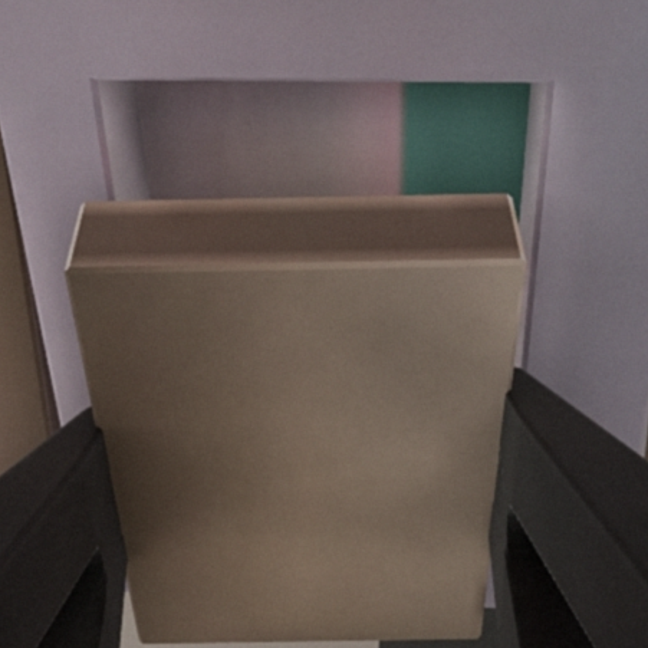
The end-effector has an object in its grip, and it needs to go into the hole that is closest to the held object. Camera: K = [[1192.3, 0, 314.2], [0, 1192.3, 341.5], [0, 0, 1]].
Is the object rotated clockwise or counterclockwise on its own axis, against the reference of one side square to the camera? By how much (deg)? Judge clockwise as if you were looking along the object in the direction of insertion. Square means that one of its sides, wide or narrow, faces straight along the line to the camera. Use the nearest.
counterclockwise, 2°

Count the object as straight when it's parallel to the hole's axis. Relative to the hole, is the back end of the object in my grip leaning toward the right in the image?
Yes

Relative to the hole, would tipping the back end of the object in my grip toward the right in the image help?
No

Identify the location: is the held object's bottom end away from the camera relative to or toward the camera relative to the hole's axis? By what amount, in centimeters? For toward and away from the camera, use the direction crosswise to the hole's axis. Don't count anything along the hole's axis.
away, 0.55 cm

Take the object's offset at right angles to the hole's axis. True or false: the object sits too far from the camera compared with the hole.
True

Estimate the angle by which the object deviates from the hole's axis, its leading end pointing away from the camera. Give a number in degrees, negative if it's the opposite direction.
-4
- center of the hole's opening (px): (326, 339)
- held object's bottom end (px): (303, 409)
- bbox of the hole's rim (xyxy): [92, 79, 550, 542]
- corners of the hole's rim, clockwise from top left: (92, 79), (550, 81), (507, 542), (160, 530)
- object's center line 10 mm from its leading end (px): (303, 483)
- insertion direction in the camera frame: [0.08, -0.60, 0.80]
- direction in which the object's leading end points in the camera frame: [0.00, -0.66, 0.75]
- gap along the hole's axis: 0.48 cm
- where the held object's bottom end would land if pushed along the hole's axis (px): (307, 379)
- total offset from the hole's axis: 0.56 cm
